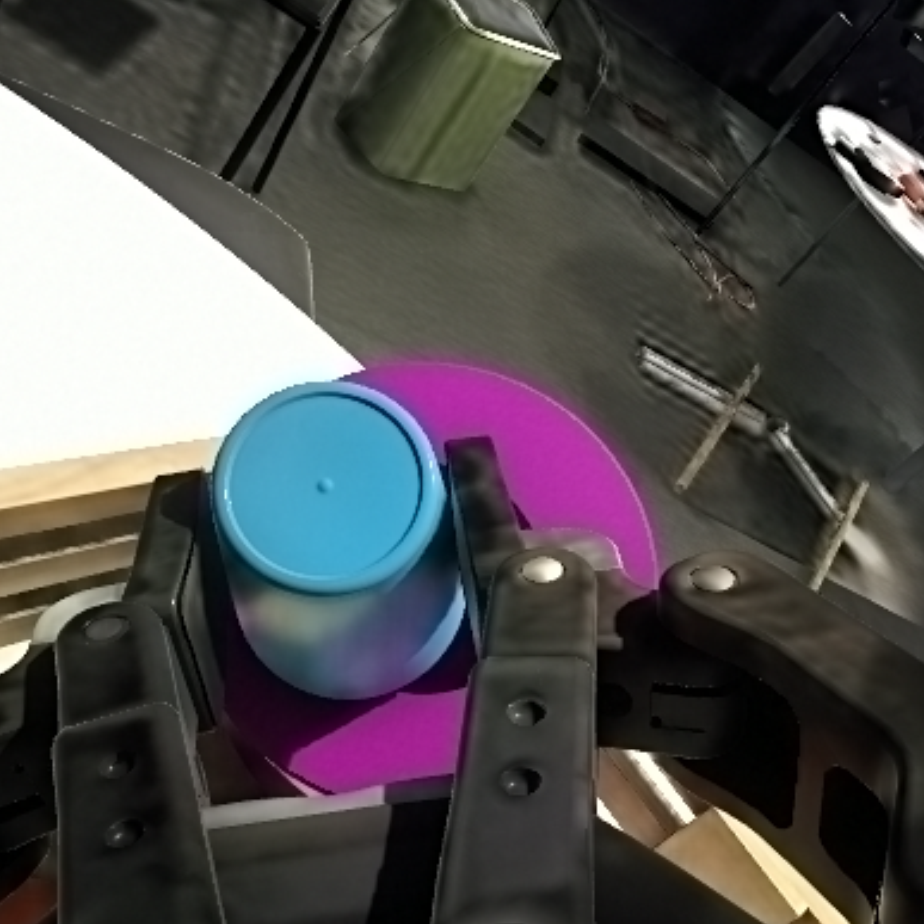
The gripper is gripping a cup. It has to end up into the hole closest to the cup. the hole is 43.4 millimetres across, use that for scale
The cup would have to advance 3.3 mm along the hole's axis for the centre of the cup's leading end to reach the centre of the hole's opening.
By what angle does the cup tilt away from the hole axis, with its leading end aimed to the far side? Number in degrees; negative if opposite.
1
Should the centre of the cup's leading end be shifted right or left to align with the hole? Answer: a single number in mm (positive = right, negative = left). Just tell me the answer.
13.1
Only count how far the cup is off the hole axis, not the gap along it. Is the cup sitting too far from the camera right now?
No
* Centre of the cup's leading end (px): (351, 585)
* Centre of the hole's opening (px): (423, 575)
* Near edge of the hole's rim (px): (436, 693)
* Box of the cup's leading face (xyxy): [235, 475, 466, 700]
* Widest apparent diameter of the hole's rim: 241 px
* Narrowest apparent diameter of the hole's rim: 230 px
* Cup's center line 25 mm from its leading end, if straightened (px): (341, 541)
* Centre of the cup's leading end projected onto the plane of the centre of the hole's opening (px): (352, 590)
